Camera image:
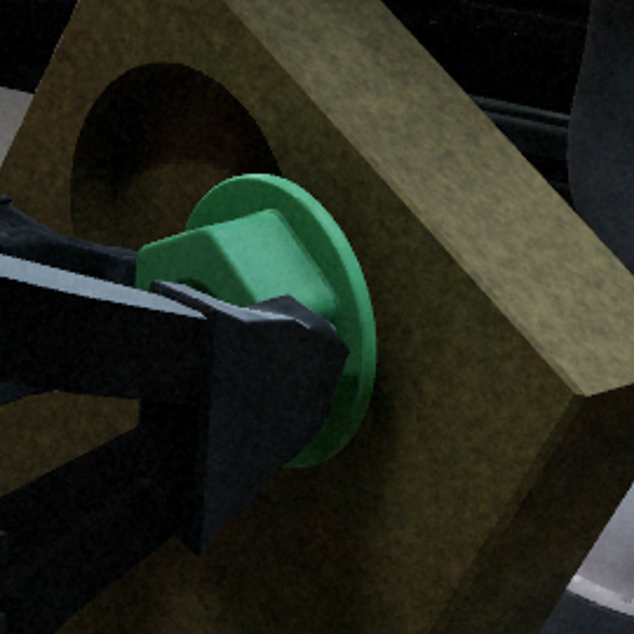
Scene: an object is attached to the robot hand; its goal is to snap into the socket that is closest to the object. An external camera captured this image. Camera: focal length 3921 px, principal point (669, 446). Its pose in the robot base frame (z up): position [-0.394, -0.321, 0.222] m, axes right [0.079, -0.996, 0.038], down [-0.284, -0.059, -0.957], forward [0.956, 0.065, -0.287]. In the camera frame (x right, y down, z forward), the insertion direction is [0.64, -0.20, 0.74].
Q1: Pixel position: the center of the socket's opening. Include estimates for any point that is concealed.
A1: (179, 224)
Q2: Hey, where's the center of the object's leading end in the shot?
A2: (281, 319)
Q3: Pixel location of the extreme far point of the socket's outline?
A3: (76, 249)
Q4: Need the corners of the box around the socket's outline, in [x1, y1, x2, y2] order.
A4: [70, 62, 294, 383]
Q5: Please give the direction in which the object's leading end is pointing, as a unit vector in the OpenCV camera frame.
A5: [0.70, -0.20, 0.68]
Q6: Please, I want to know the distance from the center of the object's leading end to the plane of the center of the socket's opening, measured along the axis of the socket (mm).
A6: 4.6 mm
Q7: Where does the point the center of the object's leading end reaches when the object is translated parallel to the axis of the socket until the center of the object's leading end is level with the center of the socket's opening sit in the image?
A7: (309, 313)
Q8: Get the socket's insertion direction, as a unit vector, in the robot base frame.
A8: [0.81, -0.58, 0.00]
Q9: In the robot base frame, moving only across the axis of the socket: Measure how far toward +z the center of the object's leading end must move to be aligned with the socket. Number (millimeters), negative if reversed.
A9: 6.6
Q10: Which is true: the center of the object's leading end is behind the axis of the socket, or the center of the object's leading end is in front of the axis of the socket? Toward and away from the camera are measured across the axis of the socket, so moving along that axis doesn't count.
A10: in front
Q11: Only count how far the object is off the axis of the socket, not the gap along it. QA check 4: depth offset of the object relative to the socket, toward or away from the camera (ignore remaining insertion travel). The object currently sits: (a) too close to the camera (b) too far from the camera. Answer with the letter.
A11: a
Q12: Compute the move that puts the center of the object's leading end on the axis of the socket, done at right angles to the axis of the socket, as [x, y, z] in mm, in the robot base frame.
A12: [12.8, 17.9, 6.6]
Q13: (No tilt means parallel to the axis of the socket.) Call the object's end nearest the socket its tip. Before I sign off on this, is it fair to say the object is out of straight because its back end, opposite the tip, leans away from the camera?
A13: Yes
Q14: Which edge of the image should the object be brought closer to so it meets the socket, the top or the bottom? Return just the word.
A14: top
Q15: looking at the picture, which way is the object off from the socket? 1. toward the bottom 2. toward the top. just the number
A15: 1
